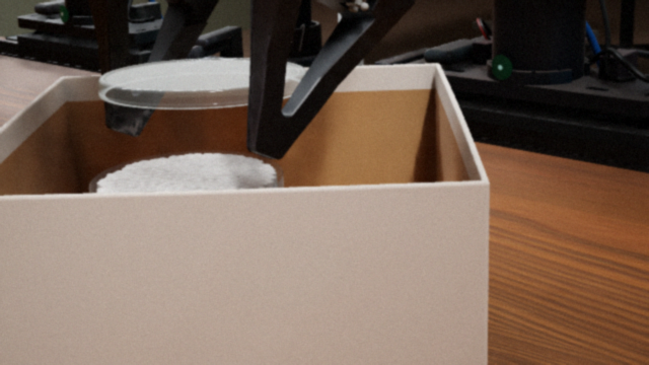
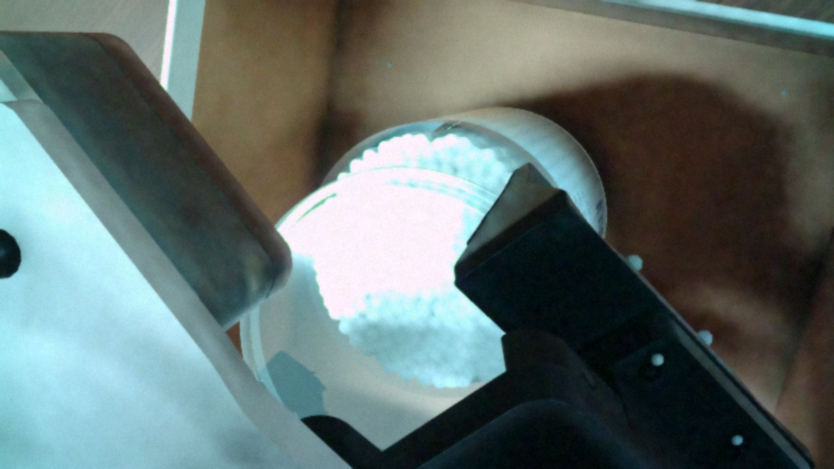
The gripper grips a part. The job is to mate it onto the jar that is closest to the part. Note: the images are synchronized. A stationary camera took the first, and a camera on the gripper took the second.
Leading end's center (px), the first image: [204, 89]
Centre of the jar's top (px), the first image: [186, 178]
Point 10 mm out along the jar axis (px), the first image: [184, 153]
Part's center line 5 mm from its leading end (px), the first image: [203, 76]
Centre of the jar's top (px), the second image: [431, 264]
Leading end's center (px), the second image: [408, 340]
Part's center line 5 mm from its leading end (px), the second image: [402, 348]
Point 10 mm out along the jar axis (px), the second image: [420, 273]
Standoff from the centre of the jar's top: 33.6 mm
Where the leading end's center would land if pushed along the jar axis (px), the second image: [450, 301]
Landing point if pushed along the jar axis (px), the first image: [210, 172]

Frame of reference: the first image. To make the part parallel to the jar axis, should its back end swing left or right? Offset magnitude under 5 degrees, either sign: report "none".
none

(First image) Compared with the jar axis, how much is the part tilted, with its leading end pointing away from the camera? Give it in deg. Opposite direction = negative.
-3

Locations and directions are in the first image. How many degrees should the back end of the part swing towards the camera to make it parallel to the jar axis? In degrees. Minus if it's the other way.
+3

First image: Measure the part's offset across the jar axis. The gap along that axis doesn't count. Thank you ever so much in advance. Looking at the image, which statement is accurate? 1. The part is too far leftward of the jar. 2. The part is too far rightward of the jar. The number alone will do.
2

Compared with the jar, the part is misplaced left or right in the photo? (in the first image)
Right

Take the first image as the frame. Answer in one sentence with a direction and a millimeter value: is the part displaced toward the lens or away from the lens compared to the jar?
It is displaced 5.5 mm away from the lens.

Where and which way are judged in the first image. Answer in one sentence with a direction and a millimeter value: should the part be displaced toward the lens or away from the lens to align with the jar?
It should be displaced 5.5 mm toward the lens.
